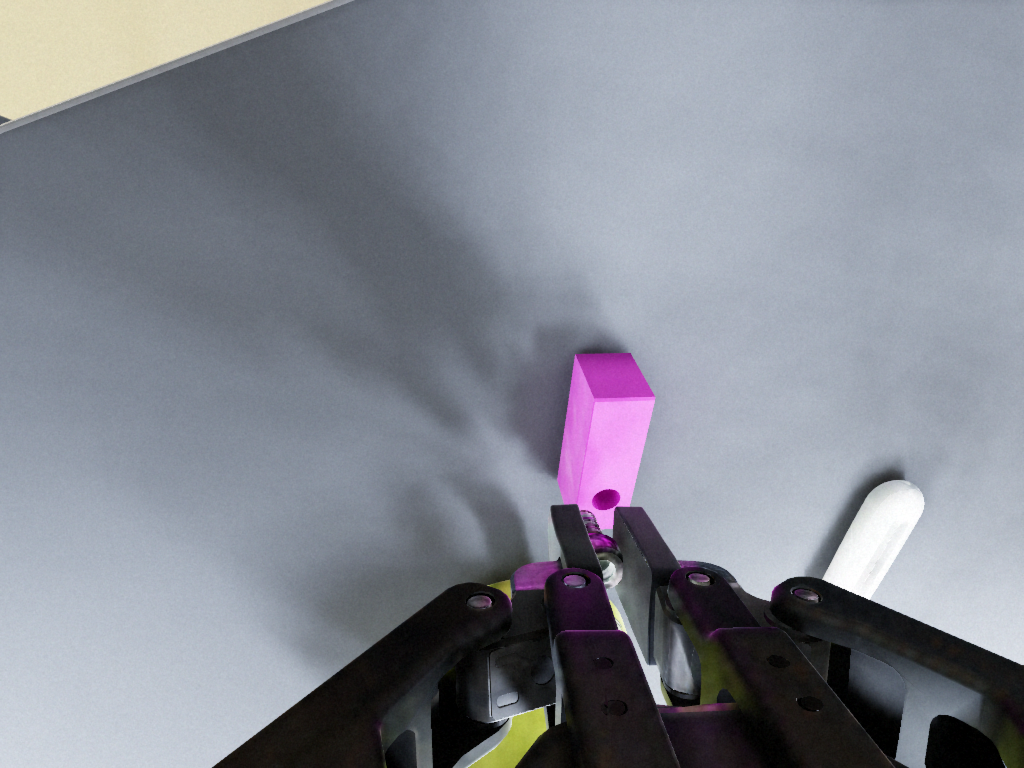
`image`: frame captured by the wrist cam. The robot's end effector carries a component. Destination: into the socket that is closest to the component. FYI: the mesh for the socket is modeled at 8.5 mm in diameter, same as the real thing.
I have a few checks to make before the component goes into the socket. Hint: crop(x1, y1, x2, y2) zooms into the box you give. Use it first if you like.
crop(500, 460, 620, 580)
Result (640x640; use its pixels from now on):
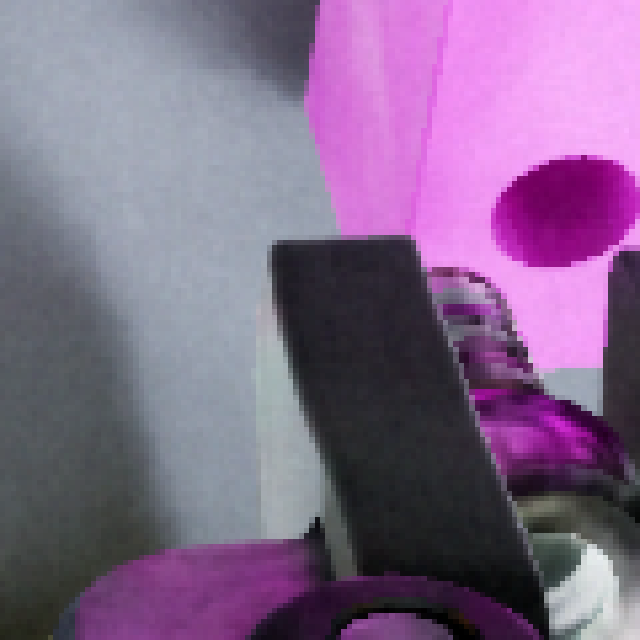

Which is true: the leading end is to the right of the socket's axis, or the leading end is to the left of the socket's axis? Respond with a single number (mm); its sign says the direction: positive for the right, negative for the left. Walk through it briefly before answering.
Leading end at (440, 331), socket at (565, 212)
Gap along the axis ≈ 5.1 mm
Pushed straight in, it lands at (419, 262)
Its miss has a component of 155.0 px to the left
Scale that way ≈ 18.26 px/mm
Offset = 155.0 / 18.26 = 8.5 mm
Answer: -8.5

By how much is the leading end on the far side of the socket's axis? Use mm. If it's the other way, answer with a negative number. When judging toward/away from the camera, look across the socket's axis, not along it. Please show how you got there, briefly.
Leading end at (440, 331), socket at (565, 212)
Gap along the axis ≈ 5.1 mm
Pushed straight in, it lands at (419, 262)
Its miss has a component of 2.2 px further from the camera
Scale that way ≈ 12.49 px/mm
Offset = 2.2 / 12.49 = 0.2 mm
Answer: 0.2

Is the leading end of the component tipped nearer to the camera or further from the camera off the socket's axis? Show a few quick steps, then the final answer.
Leading end at (440, 331)
10 mm back along its center line: (480, 432)
If it were straight, that would be at (486, 477)
The difference has a component of 37.4 px nearer to the camera
At about 12.74 px/mm, that's 37.4 / 12.74 = 2.9 mm
Its tail end leans asin(2.9 / 10) = 17° that way, so its leading end points further from the camera
Answer: Further

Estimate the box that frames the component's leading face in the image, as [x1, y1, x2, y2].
[368, 266, 513, 396]

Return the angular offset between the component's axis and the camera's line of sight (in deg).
32

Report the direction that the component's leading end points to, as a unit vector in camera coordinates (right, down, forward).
[-0.09, -0.30, 0.95]
